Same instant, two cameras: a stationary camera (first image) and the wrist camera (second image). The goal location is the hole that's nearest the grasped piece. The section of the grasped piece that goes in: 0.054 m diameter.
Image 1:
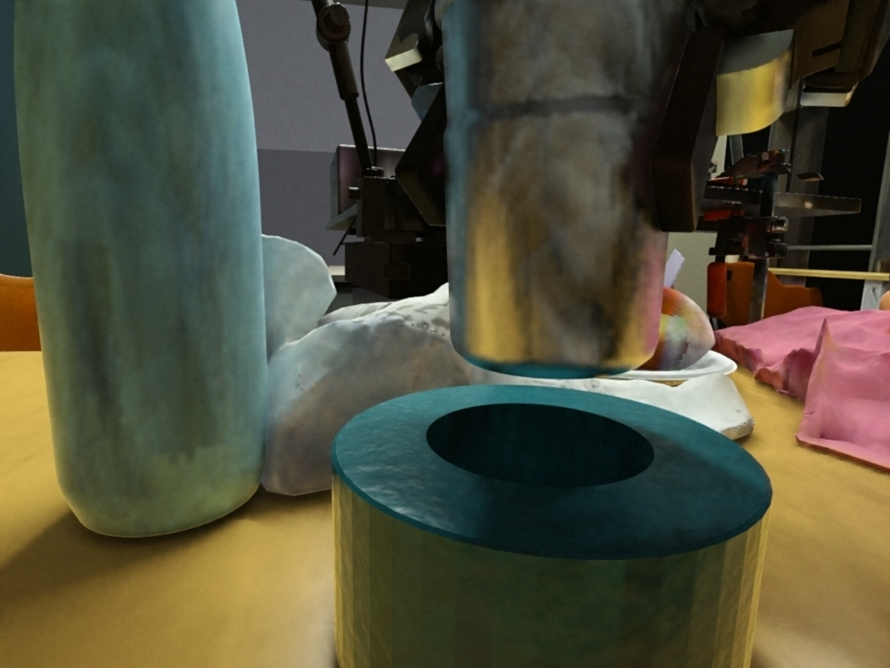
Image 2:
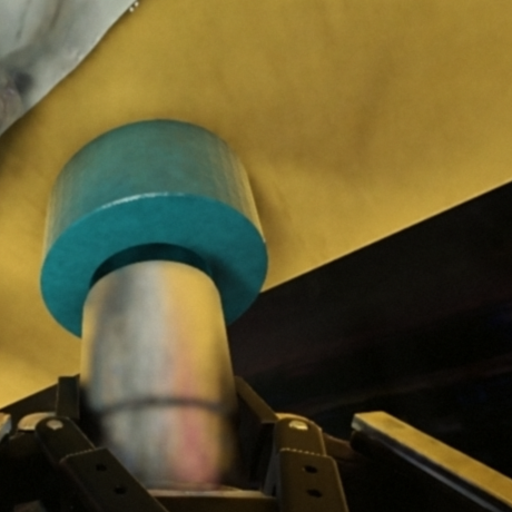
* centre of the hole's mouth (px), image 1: [535, 436]
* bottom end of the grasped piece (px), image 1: [549, 354]
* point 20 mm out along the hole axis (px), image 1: [539, 357]
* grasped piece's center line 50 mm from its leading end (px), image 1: [554, 158]
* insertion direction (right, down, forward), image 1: [-0.02, 0.99, 0.16]
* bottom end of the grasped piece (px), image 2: [149, 299]
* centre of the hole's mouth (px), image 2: [148, 290]
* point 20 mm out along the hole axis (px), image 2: [151, 324]
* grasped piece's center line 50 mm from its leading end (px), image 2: [155, 413]
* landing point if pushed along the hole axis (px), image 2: [146, 267]
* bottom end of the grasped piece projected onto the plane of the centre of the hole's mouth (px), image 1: [545, 419]
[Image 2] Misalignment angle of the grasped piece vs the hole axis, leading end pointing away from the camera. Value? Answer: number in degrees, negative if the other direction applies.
-4
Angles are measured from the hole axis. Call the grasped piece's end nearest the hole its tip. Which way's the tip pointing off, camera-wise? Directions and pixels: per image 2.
Toward the camera.
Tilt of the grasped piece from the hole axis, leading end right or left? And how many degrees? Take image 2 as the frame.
right, 1 deg
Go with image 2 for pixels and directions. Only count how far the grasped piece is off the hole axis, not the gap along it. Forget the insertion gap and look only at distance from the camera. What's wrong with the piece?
Too close to the camera.
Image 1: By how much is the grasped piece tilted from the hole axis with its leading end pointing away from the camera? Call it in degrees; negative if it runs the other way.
4
